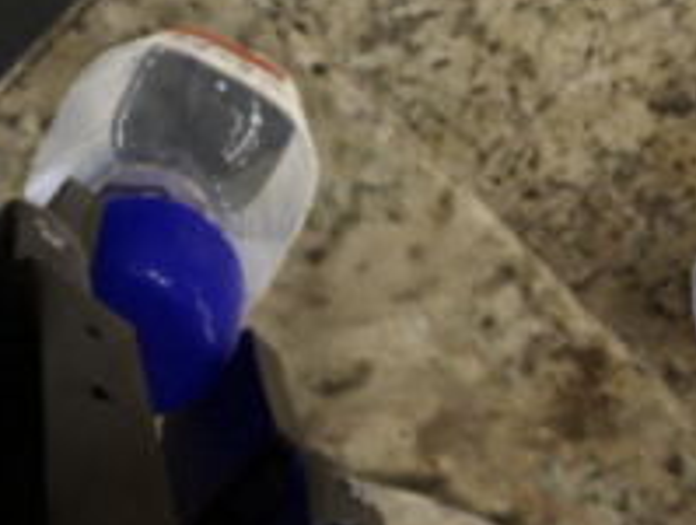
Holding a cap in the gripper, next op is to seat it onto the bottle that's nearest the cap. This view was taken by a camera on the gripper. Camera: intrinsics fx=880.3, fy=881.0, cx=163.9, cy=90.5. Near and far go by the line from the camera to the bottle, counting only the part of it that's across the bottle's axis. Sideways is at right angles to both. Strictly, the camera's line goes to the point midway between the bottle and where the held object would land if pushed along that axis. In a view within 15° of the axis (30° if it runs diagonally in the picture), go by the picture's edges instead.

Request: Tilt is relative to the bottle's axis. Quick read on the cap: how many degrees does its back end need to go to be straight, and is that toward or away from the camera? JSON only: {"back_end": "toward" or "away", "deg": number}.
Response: {"back_end": "toward", "deg": 16}
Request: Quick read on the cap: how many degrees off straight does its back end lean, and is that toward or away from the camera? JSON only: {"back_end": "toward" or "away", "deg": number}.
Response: {"back_end": "away", "deg": 16}
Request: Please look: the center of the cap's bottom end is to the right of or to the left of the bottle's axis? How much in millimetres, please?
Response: Right, 4.8 mm
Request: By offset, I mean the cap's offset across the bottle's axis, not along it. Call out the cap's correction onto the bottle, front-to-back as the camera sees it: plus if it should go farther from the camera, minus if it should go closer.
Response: +2.4 mm
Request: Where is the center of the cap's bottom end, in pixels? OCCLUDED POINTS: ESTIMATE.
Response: (153, 273)
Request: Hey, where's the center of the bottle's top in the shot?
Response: (133, 251)
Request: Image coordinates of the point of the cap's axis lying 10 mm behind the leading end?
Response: (139, 307)
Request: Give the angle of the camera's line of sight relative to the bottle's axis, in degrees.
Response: 18°
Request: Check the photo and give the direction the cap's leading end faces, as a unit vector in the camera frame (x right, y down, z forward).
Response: [0.21, -0.35, 0.91]
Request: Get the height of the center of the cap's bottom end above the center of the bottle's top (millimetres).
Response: 13.1 mm
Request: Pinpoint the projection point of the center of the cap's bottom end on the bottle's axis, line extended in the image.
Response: (122, 273)
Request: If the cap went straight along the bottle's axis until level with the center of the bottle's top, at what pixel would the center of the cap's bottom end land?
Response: (163, 251)
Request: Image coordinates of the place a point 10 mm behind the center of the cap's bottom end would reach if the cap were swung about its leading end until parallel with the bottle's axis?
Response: (145, 293)
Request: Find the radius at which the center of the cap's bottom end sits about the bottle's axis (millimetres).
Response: 5.4 mm
